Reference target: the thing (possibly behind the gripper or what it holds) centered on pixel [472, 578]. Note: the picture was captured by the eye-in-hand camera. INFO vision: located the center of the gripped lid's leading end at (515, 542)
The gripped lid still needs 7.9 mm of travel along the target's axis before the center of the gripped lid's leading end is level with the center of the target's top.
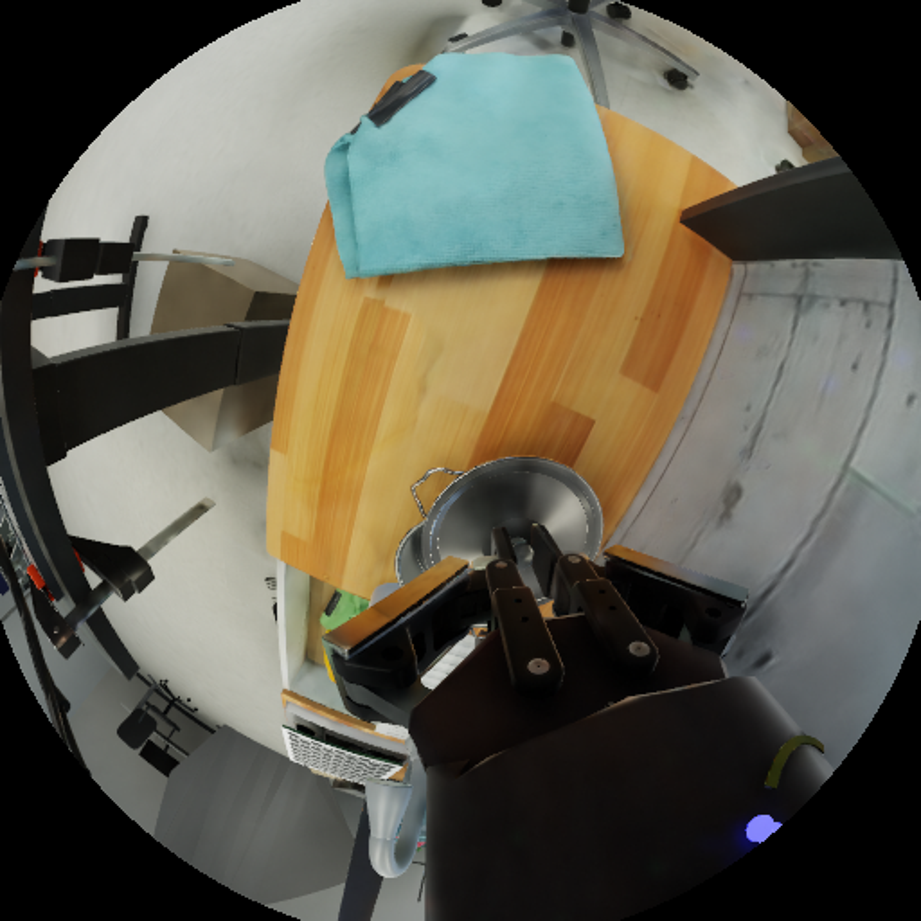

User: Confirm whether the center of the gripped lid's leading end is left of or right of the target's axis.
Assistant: Right
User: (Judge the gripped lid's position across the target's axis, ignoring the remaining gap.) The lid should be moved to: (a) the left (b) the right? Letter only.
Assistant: a
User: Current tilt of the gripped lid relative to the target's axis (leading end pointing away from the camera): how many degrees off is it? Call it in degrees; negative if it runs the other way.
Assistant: 3.0
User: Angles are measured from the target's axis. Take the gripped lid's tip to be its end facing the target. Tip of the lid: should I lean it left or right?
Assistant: Right.
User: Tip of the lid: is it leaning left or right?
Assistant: Left.
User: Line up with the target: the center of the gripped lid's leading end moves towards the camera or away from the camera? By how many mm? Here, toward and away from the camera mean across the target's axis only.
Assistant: 34 mm away
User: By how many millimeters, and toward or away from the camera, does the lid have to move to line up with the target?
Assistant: 34 mm away from the camera.
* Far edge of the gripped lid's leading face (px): (509, 608)
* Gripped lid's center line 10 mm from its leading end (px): (518, 553)
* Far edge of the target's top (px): (471, 628)
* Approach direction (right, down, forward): [0.11, -0.37, 0.92]
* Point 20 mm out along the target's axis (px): (469, 601)
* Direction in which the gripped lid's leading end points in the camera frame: [-0.02, -0.33, 0.94]
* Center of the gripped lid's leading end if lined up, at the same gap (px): (471, 586)
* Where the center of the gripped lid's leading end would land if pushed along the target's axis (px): (514, 534)
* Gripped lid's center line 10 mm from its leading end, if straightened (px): (515, 554)
